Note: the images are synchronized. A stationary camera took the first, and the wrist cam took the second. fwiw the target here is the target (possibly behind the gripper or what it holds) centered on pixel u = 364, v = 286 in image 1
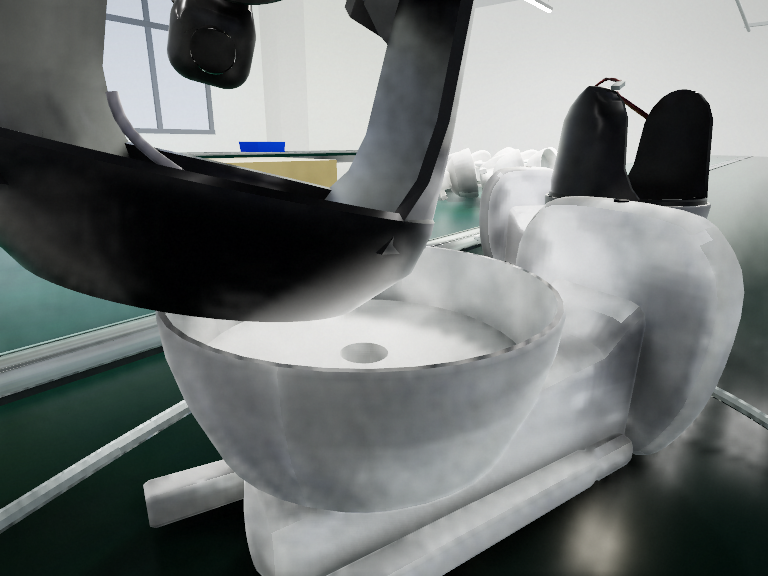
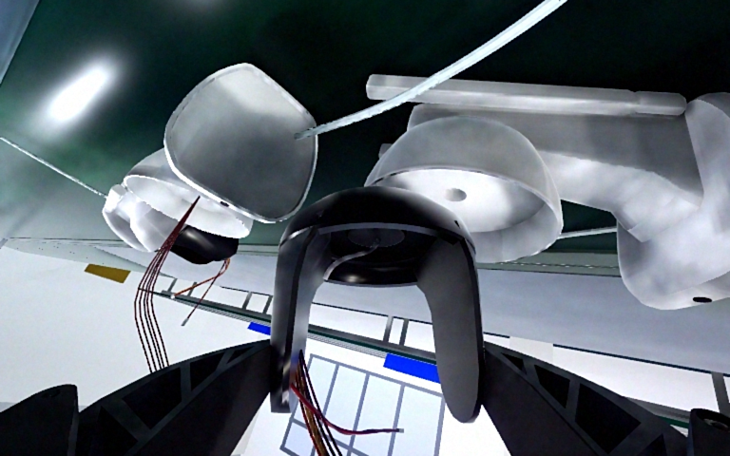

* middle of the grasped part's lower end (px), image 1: (208, 268)
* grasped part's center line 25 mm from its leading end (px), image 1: (227, 145)
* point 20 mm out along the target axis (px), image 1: (363, 201)
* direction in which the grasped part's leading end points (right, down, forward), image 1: [-0.22, 0.95, 0.20]
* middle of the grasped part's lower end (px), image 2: (376, 223)
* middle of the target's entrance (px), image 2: (449, 225)
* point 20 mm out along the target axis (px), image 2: (443, 263)
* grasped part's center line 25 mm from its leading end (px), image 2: (375, 273)
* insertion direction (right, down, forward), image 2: [0.26, -0.87, 0.42]
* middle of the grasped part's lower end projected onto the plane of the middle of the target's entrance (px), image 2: (379, 209)
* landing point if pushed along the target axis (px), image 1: (212, 303)
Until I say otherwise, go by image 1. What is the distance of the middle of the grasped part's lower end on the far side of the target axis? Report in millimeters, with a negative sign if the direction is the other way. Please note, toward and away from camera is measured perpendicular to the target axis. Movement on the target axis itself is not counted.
-7
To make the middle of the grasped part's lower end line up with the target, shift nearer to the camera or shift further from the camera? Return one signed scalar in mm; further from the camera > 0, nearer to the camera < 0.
7
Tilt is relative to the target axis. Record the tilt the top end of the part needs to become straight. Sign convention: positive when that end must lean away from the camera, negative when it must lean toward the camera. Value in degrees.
-2.5°
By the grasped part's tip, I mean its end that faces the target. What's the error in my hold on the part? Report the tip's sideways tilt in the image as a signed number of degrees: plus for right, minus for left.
-13.5°
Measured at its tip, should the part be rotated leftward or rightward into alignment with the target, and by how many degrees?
Rightward, 13.5°
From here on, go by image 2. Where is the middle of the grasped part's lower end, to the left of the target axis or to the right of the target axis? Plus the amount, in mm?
left, 34 mm
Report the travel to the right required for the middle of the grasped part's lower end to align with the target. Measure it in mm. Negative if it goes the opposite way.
34
